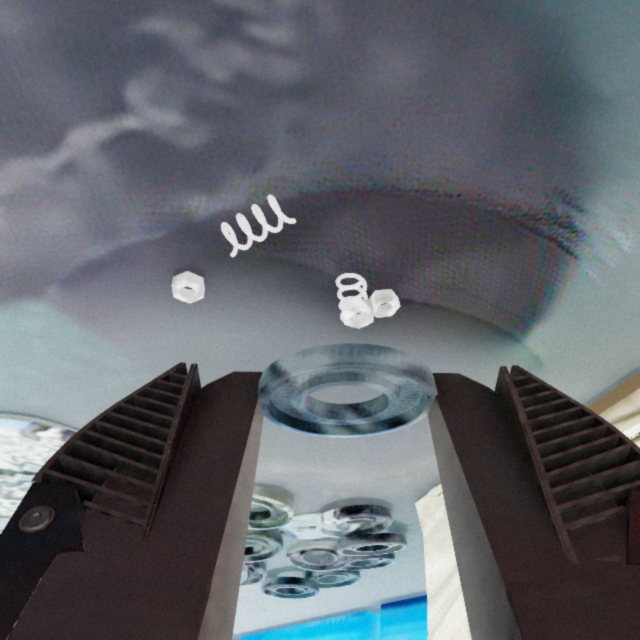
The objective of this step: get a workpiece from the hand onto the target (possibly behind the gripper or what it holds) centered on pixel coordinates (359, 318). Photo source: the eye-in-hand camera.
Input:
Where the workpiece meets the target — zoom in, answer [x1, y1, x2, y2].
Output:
[250, 200, 550, 500]
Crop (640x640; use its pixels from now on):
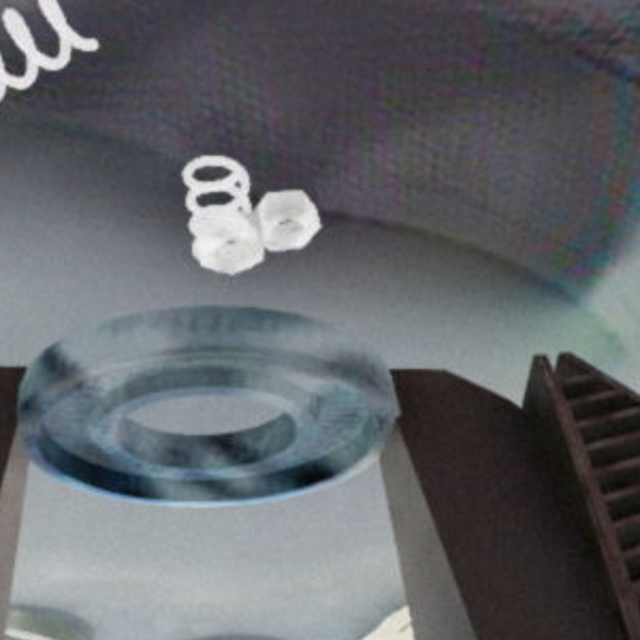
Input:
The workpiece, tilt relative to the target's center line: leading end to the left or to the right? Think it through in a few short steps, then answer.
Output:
Leading end at (204, 398)
10 mm back along its center line: (207, 473)
If it were straight, that would be at (212, 467)
The difference has a component of 5.7 px to the left
At about 8.21 px/mm, that's 5.7 / 8.21 = 0.7 mm
Its rear end leans asin(0.7 / 10) = 4° that way, so its leading end points to the right
=> right
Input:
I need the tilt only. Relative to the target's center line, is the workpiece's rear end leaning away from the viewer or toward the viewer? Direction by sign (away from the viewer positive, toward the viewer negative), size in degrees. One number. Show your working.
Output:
Leading end at (204, 398)
10 mm back along its center line: (207, 473)
If it were straight, that would be at (212, 467)
The difference has a component of 6.2 px away from the viewer
At about 4.21 px/mm, that's 6.2 / 4.21 = 1.5 mm
Its rear end leans asin(1.5 / 10) = 9° that way, so its leading end points toward the viewer
=> 9
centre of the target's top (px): (233, 253)
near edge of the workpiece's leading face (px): (185, 305)
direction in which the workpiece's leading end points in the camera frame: [0.00, -0.84, 0.55]
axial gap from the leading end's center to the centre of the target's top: 23.1 mm
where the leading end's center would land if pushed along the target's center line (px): (189, 264)
